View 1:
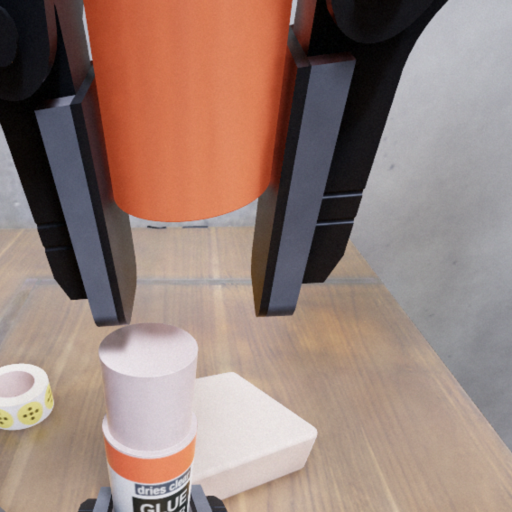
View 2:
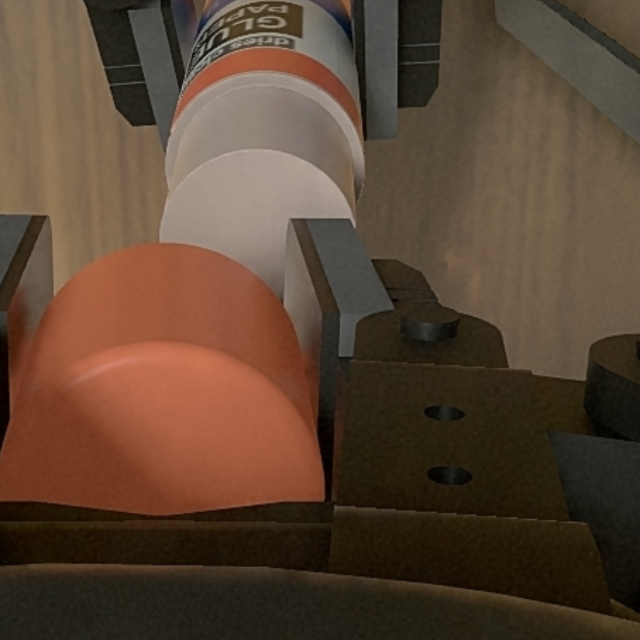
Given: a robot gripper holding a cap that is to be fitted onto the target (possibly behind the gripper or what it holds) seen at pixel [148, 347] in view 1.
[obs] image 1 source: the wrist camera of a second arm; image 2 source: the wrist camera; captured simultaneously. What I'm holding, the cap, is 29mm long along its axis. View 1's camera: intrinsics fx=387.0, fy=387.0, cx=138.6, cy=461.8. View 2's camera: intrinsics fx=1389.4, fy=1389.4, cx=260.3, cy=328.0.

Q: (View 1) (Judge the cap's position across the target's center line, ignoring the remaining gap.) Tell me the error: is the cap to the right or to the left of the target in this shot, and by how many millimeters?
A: To the right, 7.9 millimeters
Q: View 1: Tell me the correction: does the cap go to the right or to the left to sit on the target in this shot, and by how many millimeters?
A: To the left, 7.9 millimeters
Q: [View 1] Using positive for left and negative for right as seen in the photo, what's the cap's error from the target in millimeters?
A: -7.9 mm
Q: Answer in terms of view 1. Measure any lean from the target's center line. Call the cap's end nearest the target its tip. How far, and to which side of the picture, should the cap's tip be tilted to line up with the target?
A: 5° to the left
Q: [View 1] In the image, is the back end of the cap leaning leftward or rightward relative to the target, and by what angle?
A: Leftward, 5°
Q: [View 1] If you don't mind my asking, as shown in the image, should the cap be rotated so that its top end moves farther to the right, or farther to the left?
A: Its top end should move 5° farther to the right.
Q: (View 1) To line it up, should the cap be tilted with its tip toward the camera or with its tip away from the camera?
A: Tilt it 8° with its tip toward the camera.
